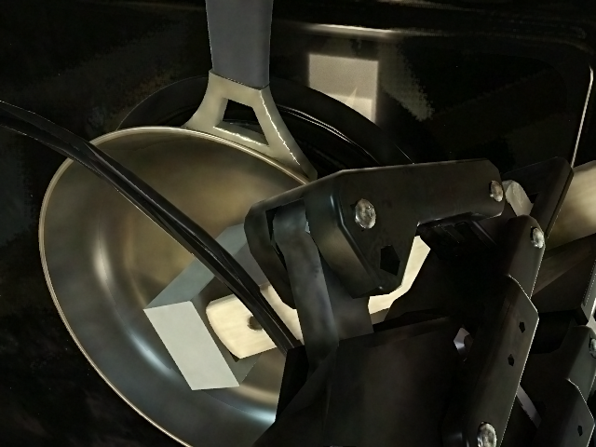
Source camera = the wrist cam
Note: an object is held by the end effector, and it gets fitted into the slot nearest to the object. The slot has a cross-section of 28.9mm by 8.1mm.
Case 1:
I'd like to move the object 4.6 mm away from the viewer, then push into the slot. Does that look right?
No. Swing the object's back end 9 degrees toward the bottom of the picture and 2 degrees toward the viewer, pivoting on its leading end. Then make that move, and guide it straight in.

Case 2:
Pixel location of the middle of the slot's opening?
(225, 331)

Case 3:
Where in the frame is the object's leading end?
(219, 332)

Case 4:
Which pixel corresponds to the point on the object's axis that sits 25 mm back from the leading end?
(265, 315)

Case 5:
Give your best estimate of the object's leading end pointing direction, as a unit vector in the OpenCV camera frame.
[-0.80, 0.35, 0.48]

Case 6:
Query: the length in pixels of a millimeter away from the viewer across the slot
1.6

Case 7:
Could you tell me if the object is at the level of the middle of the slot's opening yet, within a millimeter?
Yes

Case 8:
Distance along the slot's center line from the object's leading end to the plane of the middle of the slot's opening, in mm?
0.6 mm

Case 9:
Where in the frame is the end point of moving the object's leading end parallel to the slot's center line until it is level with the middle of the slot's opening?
(218, 332)

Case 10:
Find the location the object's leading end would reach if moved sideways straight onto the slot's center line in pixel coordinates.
(226, 330)
